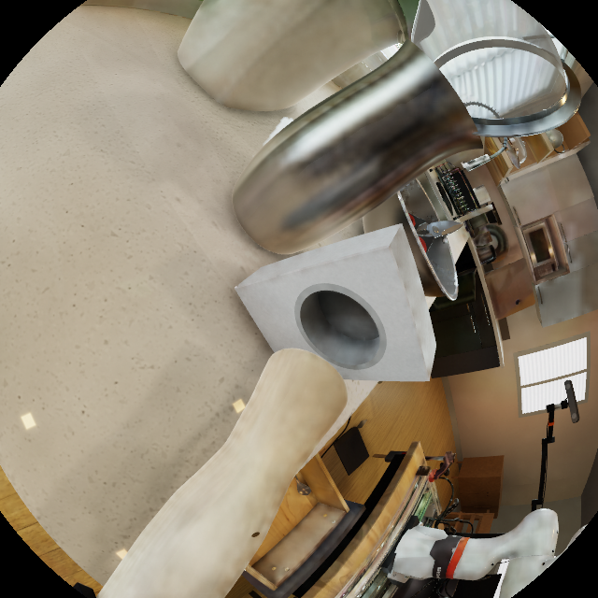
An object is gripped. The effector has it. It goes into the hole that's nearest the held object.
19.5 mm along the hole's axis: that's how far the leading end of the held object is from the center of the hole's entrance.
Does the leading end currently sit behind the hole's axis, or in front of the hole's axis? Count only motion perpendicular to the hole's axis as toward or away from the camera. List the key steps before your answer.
Leading end at (311, 376), hole at (338, 331)
Gap along the axis ≈ 19.5 mm
Pushed straight in, it lands at (328, 350)
Its miss has a component of 21.1 px away from the viewer
Scale that way ≈ 1.25 px/mm
Offset = 21.1 / 1.25 = 16.9 mm
Final answer: Behind
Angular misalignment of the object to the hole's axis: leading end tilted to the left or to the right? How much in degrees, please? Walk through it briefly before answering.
Leading end at (311, 376)
50 mm back along its center line: (257, 464)
If it were straight, that would be at (252, 460)
The difference has a component of 7.0 px to the right
At about 2.46 px/mm, that's 7.0 / 2.46 = 2.8 mm
Its tail end leans asin(2.8 / 50) = 3° that way, so its leading end points to the left
Final answer: 3° left
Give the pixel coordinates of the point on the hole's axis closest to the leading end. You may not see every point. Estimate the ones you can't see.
(320, 358)
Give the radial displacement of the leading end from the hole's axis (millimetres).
16.9
